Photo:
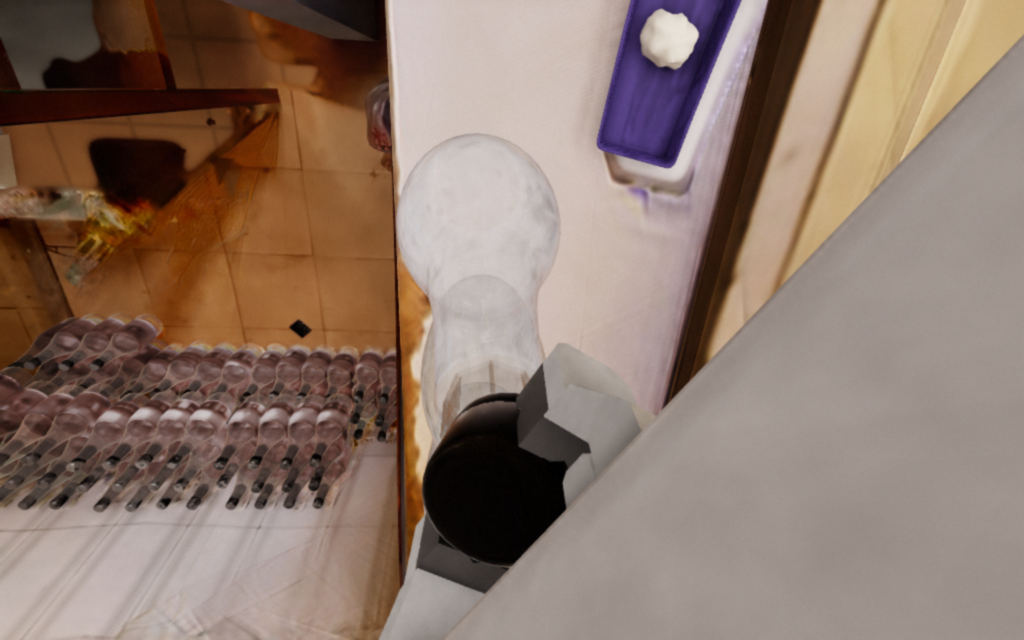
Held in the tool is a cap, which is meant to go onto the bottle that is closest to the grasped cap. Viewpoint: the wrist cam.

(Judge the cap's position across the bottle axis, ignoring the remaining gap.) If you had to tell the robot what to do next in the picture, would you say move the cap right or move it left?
I'd say move it left.

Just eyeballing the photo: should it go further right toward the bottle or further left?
It should go further left.

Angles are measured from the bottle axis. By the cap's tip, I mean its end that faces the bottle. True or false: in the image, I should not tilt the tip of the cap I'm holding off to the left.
False

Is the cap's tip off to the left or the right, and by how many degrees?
The right, 15.9°

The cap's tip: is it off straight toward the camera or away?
Away, by 10.9°.

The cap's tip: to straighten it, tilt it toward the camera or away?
Toward, by 10.9°.

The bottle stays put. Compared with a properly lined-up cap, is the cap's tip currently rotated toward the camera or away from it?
The tip is rotated 10.9° away from the camera.
